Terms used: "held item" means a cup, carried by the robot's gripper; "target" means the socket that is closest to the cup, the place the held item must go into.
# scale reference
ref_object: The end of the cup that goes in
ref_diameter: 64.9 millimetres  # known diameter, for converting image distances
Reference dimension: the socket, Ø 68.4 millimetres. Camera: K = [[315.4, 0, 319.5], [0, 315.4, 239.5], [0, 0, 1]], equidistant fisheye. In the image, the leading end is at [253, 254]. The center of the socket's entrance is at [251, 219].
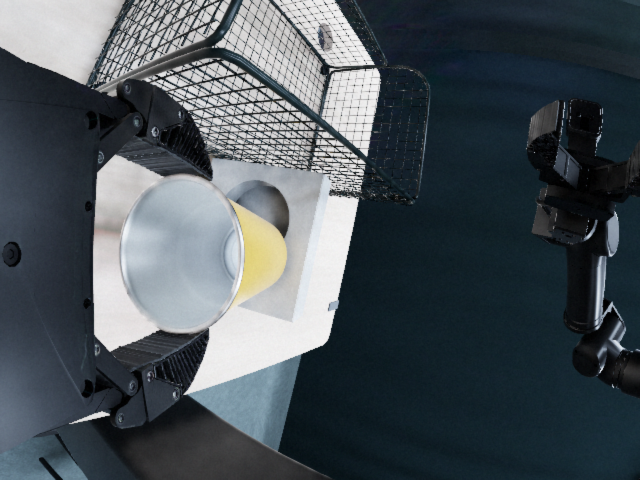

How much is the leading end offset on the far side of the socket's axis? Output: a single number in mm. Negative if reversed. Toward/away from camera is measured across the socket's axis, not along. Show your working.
Leading end at [253, 254], socket at [251, 219]
Gap along the axis ≈ 1.6 mm
Pushed straight in, it lands at [254, 254]
Its miss has a component of 7.8 px nearer to the camera
Scale that way ≈ 1.07 px/mm
Offset = 7.8 / 1.07 = 7.3 mm
=> -7.3
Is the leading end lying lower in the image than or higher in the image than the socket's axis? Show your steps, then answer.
Leading end at [253, 254], socket at [251, 219]
Gap along the axis ≈ 1.6 mm
Pushed straight in, it lands at [254, 254]
Its miss has a component of 34.8 px toward the bottom of the picture
Scale that way ≈ 1.18 px/mm
Offset = 34.8 / 1.18 = 29.5 mm
=> Lower
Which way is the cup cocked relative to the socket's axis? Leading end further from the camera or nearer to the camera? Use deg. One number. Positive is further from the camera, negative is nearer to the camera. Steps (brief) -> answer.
Leading end at [253, 254]
50 mm back along its center line: [225, 254]
If it were straight, that would be at [225, 254]
The difference has a component of 0.3 px further from the camera
At about 1.26 px/mm, that's 0.3 / 1.26 = 0.2 mm
Its back end leans asin(0.2 / 50) = 0° that way
=> 0
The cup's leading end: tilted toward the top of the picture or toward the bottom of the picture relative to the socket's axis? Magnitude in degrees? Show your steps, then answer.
Leading end at [253, 254]
50 mm back along its center line: [225, 254]
If it were straight, that would be at [225, 254]
The difference has a component of 0.1 px toward the bottom of the picture
At about 1.43 px/mm, that's 0.1 / 1.43 = 0.1 mm
Its back end leans asin(0.1 / 50) = 0° that way
=> 0°
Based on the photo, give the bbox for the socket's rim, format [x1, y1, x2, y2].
[216, 180, 289, 259]
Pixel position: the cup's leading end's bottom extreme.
[249, 289]
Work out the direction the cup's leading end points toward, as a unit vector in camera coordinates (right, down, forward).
[0.20, 0.05, 0.98]
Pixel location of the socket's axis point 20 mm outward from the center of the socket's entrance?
[241, 216]
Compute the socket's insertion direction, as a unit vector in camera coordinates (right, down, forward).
[0.19, 0.05, 0.98]
